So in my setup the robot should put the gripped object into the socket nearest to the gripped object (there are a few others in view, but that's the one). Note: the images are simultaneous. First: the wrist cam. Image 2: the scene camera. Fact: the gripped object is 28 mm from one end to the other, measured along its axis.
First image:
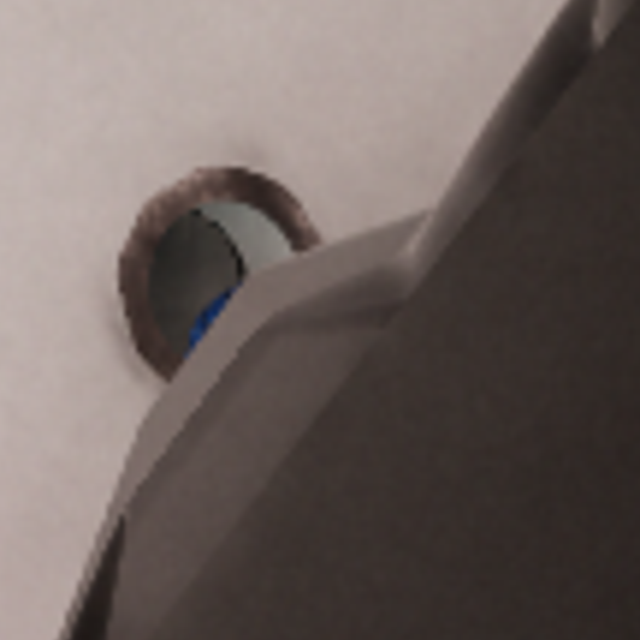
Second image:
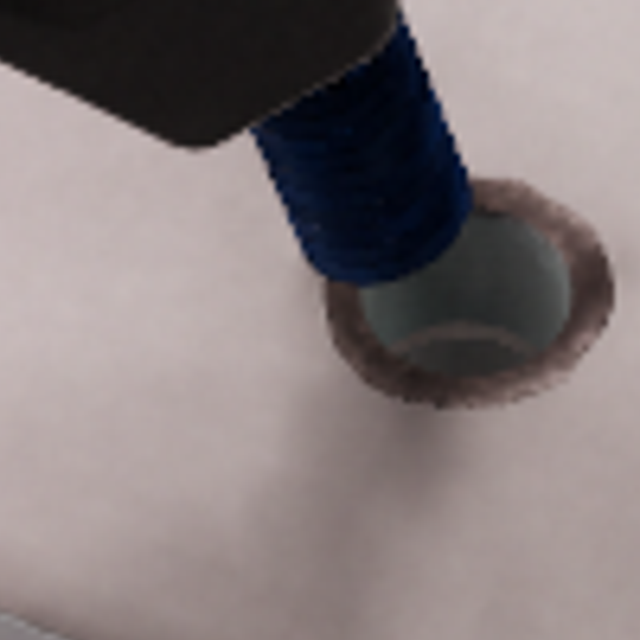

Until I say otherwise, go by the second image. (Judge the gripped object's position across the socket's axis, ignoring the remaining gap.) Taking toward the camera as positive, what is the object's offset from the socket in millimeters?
1 mm
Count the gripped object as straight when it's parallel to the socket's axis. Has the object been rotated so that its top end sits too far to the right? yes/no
no
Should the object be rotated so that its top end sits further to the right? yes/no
yes
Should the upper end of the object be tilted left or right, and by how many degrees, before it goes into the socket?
Right, 15 degrees
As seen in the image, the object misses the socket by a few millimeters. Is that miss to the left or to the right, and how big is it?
To the left, 4 mm
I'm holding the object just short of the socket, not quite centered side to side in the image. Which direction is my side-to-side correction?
Rightward.
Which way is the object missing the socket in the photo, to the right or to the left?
It's missing it to the left.
